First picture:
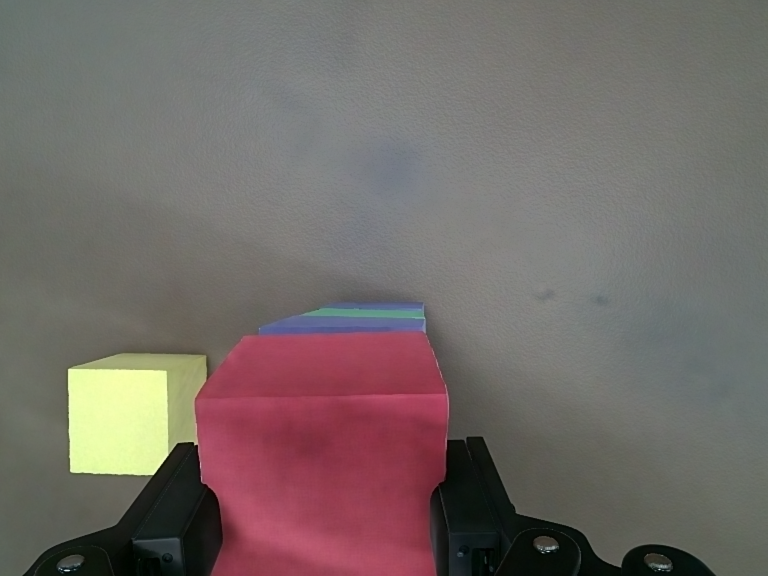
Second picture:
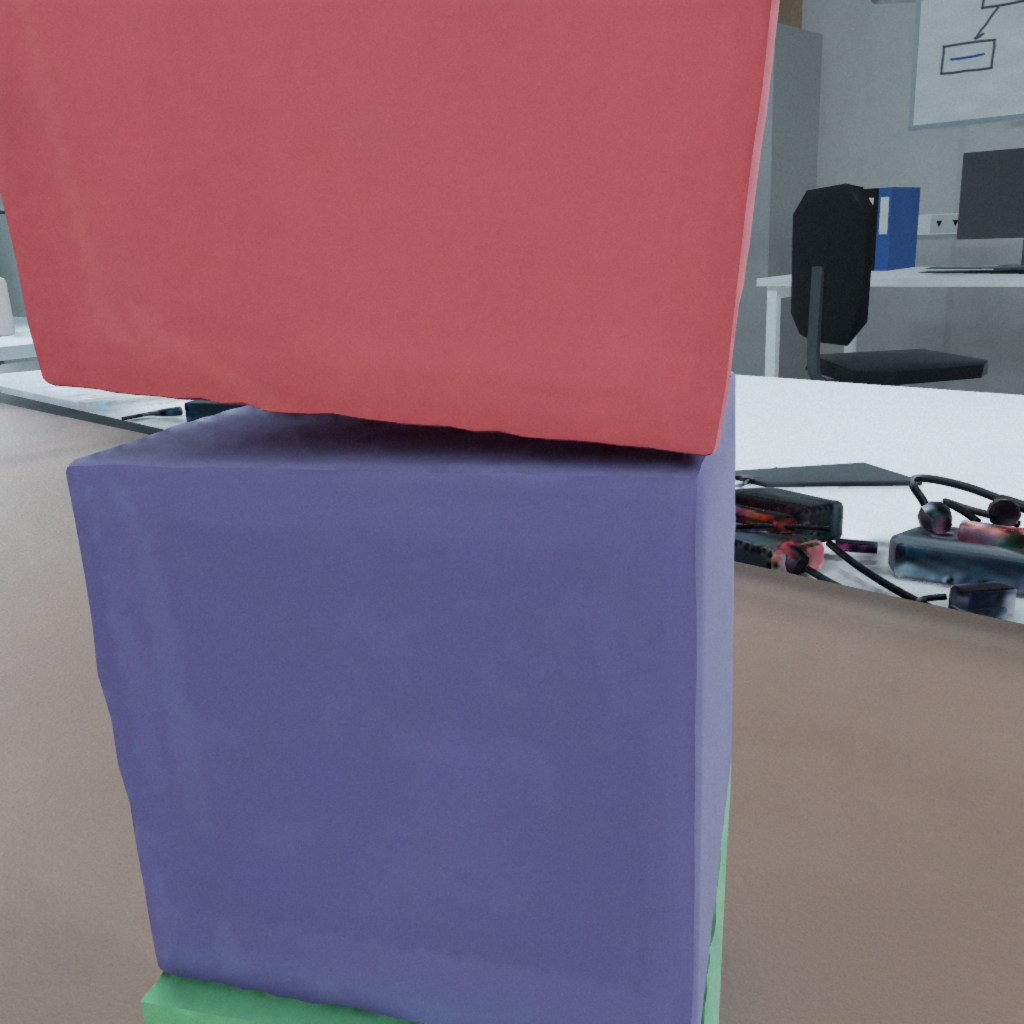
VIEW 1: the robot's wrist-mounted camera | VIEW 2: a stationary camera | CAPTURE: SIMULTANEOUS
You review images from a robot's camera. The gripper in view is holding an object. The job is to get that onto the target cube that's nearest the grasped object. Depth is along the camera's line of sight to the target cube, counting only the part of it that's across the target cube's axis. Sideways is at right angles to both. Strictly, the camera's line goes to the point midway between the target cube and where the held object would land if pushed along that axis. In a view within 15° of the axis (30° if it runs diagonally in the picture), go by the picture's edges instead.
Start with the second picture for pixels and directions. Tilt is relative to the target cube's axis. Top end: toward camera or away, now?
toward
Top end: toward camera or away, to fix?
away
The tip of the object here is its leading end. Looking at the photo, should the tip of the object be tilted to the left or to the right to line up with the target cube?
To the right.
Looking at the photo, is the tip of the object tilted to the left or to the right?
To the left.
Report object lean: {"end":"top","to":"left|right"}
{"end":"top","to":"right"}
